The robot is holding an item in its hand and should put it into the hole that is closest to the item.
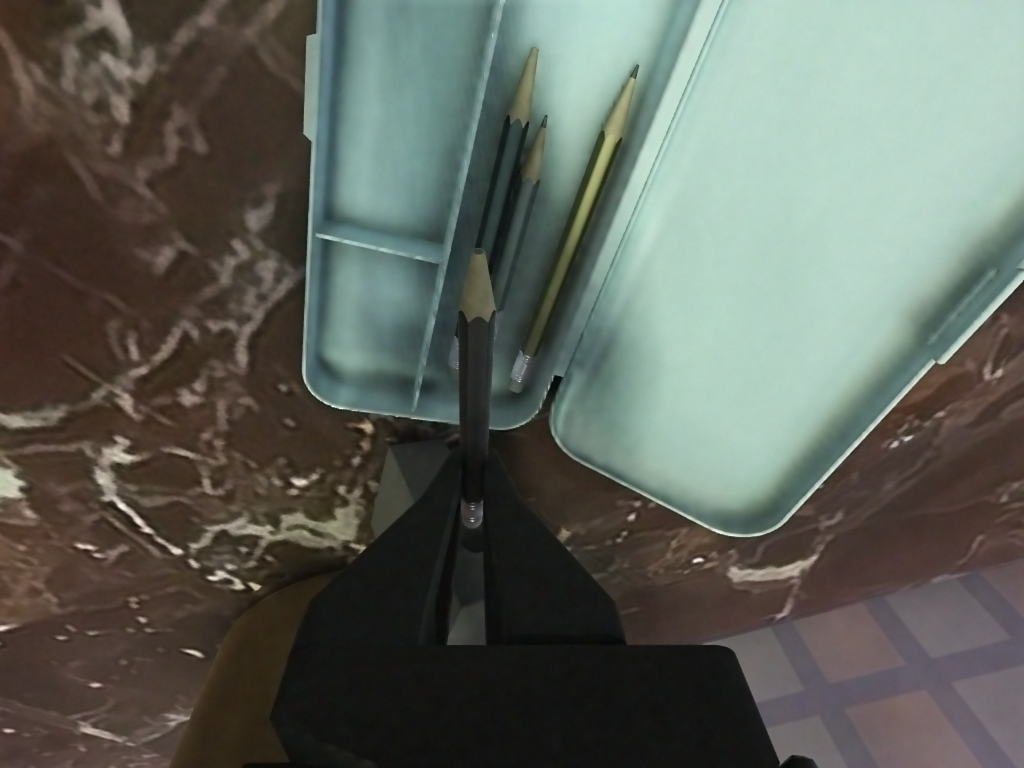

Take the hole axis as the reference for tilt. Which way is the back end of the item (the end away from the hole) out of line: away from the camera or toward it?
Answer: Toward it

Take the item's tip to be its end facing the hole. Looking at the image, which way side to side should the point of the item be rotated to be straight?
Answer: Left

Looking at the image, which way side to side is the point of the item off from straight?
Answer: Right

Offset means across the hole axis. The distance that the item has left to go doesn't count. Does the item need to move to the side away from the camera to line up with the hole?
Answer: Yes

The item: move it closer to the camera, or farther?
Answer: Farther

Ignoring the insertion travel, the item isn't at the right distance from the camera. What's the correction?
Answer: Move it farther from the camera.

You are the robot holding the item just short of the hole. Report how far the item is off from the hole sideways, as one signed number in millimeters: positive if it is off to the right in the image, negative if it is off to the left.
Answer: -4 mm
